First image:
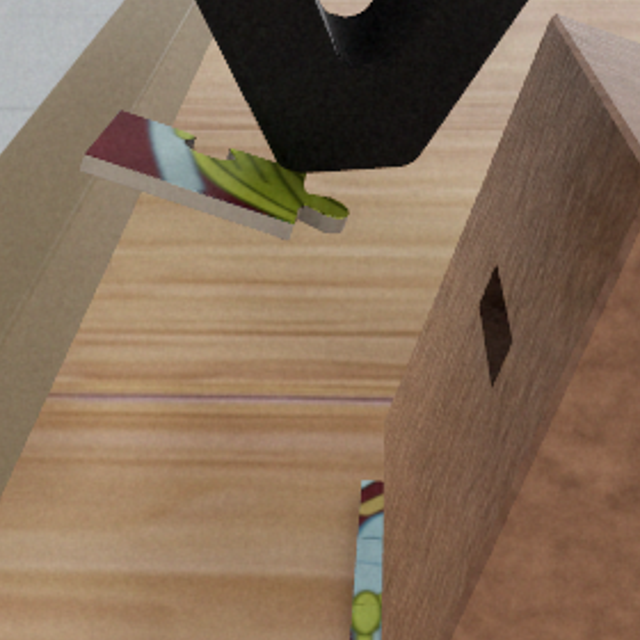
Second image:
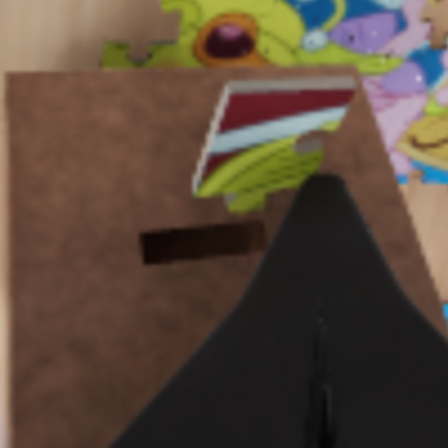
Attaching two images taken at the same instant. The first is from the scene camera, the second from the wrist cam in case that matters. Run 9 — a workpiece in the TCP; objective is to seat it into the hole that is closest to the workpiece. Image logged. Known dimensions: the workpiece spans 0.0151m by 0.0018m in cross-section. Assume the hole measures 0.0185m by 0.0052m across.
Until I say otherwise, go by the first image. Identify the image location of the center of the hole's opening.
(494, 321)

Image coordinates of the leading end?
(346, 221)

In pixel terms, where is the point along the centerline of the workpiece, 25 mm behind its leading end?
(101, 138)

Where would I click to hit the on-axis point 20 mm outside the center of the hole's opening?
(302, 255)

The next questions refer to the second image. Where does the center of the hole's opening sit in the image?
(205, 241)

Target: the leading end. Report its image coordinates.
(242, 206)

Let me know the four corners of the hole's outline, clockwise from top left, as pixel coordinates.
(139, 232), (262, 219), (269, 250), (143, 266)

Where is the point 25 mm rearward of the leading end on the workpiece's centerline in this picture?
(293, 85)

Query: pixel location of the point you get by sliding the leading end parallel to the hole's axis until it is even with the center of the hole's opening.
(216, 270)

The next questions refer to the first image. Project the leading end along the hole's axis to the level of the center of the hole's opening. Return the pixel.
(511, 277)

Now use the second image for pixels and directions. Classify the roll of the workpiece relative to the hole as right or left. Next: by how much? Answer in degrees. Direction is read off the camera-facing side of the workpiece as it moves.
right, 0.2 degrees

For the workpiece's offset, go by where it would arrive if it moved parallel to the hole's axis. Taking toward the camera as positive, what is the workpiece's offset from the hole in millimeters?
3.6 mm

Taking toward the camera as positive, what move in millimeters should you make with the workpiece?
-3.6 mm

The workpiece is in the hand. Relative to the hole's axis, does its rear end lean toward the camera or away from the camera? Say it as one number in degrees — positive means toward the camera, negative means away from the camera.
-0.7

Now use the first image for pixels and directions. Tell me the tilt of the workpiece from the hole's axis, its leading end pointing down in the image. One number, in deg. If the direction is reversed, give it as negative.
-0.4
